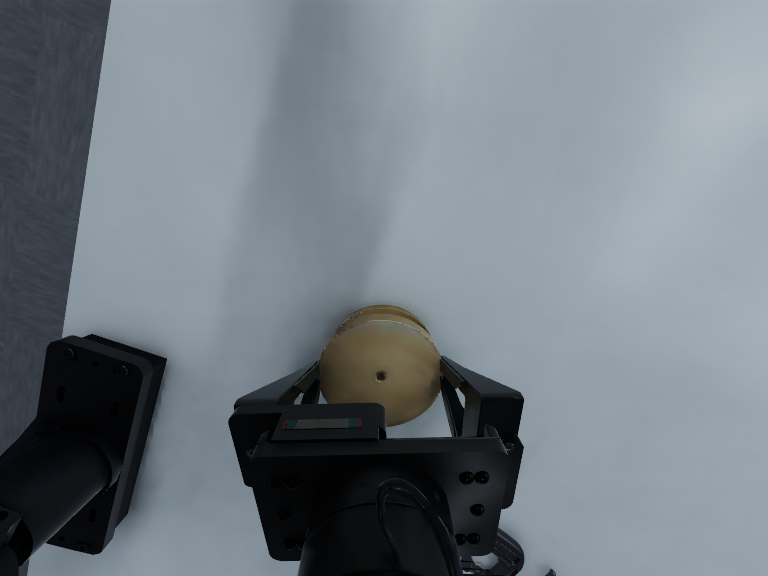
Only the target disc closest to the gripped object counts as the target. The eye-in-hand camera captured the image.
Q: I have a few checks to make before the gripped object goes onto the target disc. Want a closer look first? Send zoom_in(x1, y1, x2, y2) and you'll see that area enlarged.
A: zoom_in(270, 280, 460, 470)
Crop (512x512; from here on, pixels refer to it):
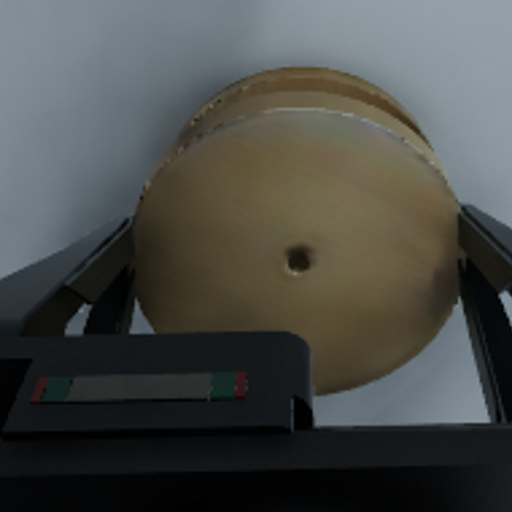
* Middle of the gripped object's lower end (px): [298, 239]
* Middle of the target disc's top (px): [302, 217]
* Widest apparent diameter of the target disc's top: 294 px
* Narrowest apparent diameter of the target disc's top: 269 px
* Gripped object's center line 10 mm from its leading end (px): [298, 261]
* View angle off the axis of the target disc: 27.4°
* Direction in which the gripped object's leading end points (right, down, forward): [-0.02, -0.32, 0.95]
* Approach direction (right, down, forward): [-0.02, -0.22, 0.97]
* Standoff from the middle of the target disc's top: 21.5 mm
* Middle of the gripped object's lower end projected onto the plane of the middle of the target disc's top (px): [297, 204]

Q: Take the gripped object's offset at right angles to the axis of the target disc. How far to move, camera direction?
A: 4.6 mm away from the camera.

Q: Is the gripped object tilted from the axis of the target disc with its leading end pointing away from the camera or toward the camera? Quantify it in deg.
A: Toward, 5.6°

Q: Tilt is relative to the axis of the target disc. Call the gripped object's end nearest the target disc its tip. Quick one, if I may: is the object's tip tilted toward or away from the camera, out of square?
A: Toward

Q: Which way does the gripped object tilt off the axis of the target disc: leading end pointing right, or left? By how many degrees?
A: Right, 0.3°
